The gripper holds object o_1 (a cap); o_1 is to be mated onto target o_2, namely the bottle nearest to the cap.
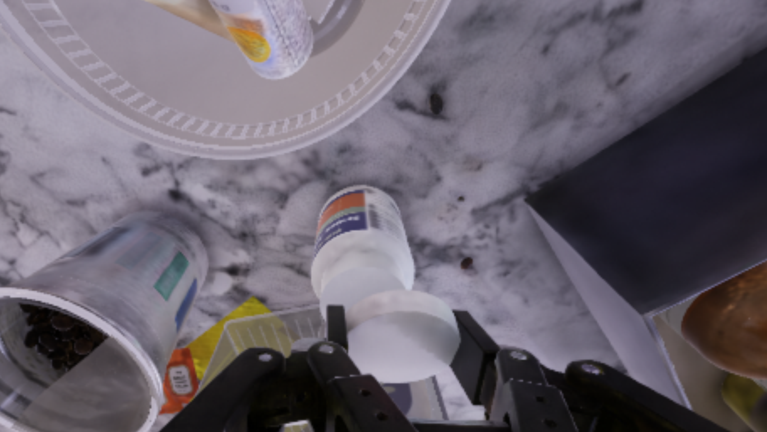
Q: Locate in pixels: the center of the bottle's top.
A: [363, 305]
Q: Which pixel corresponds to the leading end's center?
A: [396, 329]
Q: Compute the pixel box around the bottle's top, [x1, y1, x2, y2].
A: [319, 266, 409, 339]
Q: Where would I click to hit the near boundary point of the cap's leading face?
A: [393, 289]
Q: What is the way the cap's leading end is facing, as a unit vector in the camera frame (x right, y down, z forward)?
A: [0.05, -0.71, 0.70]
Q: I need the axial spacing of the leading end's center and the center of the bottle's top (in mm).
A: 20.5 mm
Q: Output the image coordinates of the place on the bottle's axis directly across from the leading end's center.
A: [365, 334]
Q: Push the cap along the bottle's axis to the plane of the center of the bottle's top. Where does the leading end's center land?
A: [391, 301]
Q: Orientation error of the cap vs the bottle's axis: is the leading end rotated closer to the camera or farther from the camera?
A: closer
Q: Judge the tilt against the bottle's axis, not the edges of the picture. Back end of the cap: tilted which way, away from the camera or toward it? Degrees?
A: Away from the camera, 12°
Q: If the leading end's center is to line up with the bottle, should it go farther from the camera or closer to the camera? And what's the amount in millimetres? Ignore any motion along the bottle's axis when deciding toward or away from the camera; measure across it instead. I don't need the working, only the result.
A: farther, 0.7 mm
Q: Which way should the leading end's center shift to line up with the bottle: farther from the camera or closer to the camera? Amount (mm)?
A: farther, 0.7 mm
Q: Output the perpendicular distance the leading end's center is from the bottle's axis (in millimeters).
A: 12.6 mm
